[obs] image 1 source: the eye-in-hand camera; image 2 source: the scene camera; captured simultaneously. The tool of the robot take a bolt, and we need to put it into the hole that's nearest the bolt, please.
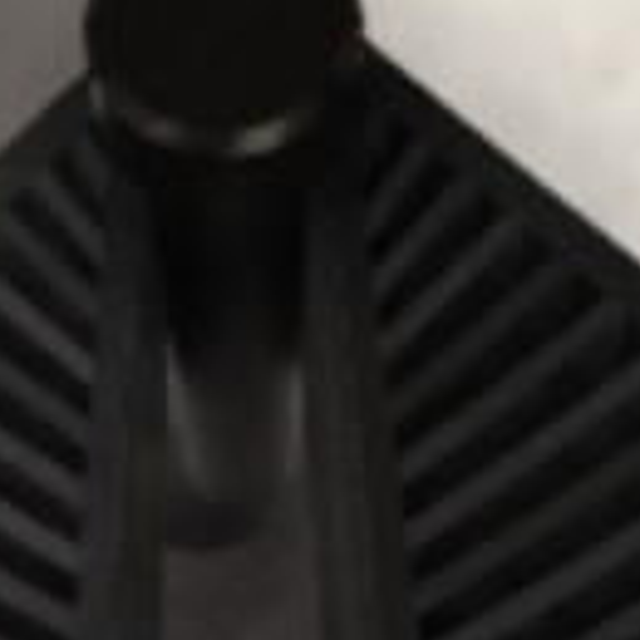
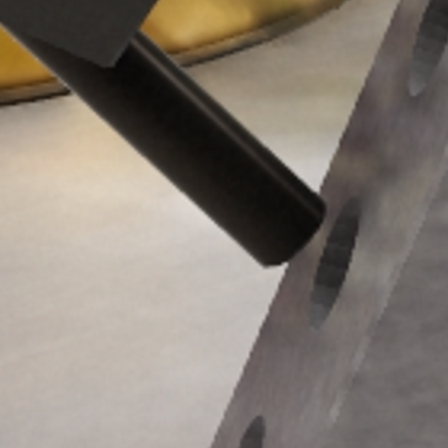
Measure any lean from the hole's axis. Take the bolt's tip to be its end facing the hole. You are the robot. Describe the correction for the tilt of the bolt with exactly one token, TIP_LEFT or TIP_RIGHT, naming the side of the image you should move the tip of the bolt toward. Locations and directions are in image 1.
TIP_LEFT

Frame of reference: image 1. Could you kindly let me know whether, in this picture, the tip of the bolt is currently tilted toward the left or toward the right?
The tip is tilted toward the right.

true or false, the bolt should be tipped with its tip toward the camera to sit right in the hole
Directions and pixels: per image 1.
true

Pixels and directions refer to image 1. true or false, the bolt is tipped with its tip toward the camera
false
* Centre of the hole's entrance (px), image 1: [197, 486]
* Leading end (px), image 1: [242, 461]
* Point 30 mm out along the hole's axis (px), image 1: [207, 197]
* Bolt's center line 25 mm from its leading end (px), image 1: [238, 355]
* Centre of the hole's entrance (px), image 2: [334, 262]
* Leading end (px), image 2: [296, 236]
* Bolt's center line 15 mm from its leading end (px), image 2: [183, 132]
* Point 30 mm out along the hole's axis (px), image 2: [27, 163]
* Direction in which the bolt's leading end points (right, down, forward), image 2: [0.72, 0.66, 0.23]
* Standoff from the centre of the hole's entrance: 0.0035 m
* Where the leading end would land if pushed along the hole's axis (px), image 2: [331, 248]
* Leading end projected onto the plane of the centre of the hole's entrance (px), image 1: [240, 490]

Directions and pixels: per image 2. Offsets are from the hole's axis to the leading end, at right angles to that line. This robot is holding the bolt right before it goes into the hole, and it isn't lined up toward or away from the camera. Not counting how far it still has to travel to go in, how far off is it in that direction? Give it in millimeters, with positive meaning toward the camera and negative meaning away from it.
-3.1 mm

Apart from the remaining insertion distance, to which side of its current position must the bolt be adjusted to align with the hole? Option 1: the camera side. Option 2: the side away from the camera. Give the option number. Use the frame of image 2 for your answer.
1
